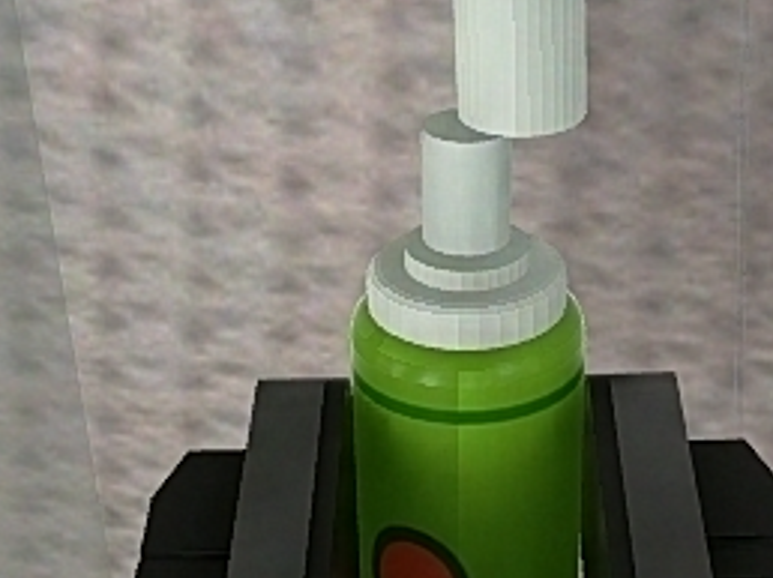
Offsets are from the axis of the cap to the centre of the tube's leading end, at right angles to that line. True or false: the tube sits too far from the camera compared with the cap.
False
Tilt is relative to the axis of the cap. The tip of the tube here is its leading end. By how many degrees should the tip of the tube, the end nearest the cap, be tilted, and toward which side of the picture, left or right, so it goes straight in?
1.6° to the left
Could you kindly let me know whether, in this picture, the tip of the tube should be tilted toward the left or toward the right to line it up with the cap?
The tip should be tilted toward the left.
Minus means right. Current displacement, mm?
4.0 mm
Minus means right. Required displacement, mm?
-4.0 mm
